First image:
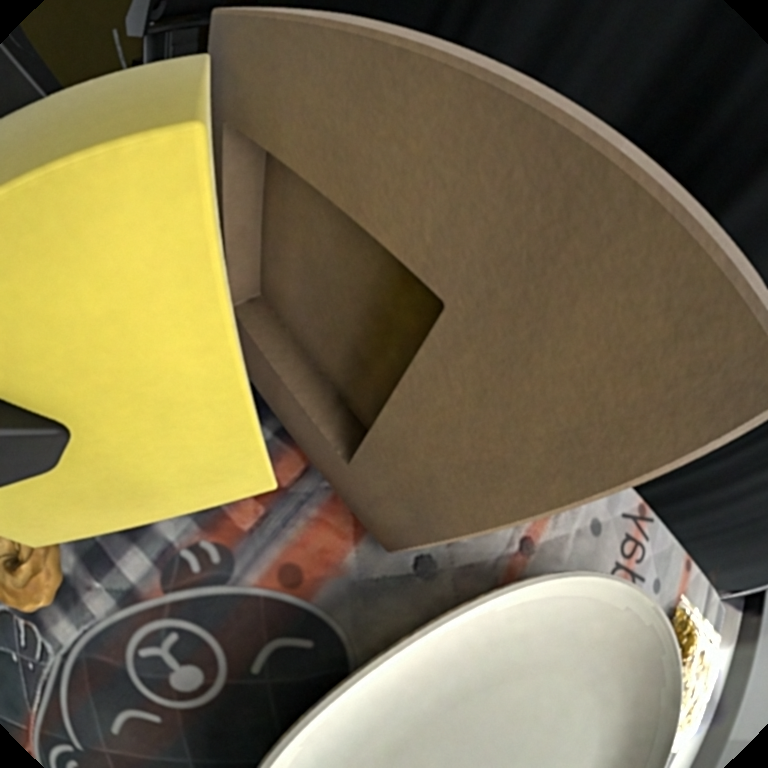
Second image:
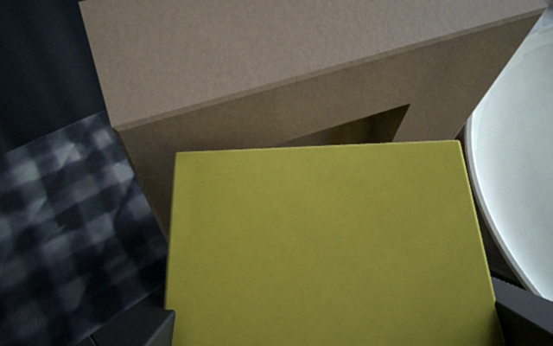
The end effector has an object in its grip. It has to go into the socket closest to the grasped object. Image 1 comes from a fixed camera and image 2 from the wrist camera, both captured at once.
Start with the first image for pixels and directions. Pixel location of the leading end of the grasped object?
[223, 256]
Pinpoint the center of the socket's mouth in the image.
[284, 308]
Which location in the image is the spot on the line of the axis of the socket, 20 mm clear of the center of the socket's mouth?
[197, 352]
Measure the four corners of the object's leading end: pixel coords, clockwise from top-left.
[210, 53], [278, 488], [228, 281], [208, 119]
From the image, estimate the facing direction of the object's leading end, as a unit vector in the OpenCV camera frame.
[0.90, -0.24, 0.36]
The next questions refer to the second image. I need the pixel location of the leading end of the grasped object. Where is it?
[311, 198]
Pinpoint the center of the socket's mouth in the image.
[297, 188]
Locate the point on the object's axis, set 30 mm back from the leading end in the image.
[319, 317]
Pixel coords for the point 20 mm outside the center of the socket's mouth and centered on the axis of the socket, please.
[323, 247]
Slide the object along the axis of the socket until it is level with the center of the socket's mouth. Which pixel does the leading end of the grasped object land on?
[294, 163]
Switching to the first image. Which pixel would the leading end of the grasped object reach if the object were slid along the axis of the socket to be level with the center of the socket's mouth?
[283, 234]
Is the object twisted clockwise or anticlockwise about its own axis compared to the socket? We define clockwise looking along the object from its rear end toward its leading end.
anticlockwise
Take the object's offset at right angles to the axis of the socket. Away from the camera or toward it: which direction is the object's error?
Toward the camera.
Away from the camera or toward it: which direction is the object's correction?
Away from the camera.
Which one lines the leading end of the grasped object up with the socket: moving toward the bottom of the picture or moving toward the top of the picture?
down
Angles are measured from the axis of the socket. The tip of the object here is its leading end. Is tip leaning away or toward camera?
toward
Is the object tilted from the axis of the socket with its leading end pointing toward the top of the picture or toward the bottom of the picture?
down
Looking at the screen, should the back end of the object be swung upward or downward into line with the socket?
downward
